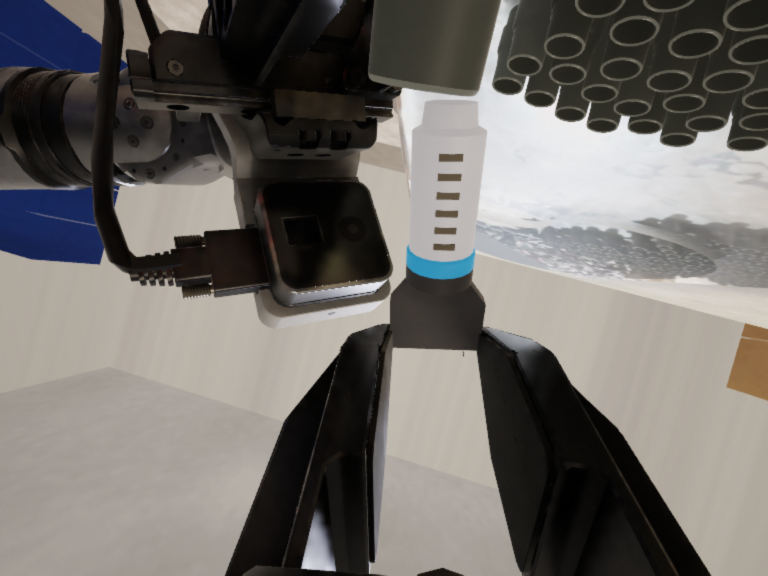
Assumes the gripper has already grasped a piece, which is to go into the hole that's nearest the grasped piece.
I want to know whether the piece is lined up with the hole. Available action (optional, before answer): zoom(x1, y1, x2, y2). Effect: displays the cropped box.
zoom(340, 30, 620, 310)
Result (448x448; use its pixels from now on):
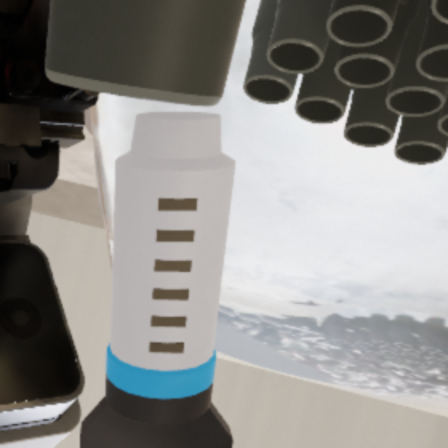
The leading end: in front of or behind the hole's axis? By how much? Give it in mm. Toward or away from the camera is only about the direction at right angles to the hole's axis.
Can't tell exactly from this view: somewhere between 7.0 mm in front and 5.0 mm behind. A closer look or another angle would help.
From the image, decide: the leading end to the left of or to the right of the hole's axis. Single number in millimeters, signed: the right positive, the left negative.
+5.9
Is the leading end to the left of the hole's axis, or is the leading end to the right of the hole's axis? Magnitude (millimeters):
5.9 mm right
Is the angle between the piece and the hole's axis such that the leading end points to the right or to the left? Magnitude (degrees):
8° left
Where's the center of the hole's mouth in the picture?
[132, 90]
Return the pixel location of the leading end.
[178, 115]
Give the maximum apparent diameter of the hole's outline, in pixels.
157
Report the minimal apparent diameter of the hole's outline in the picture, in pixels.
10
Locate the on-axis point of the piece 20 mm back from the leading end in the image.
[166, 279]
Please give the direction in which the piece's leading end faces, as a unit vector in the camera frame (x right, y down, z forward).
[-0.01, -0.86, -0.51]
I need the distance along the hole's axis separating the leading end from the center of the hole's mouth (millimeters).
1.8
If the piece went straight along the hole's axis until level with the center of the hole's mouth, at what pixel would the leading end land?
[181, 98]
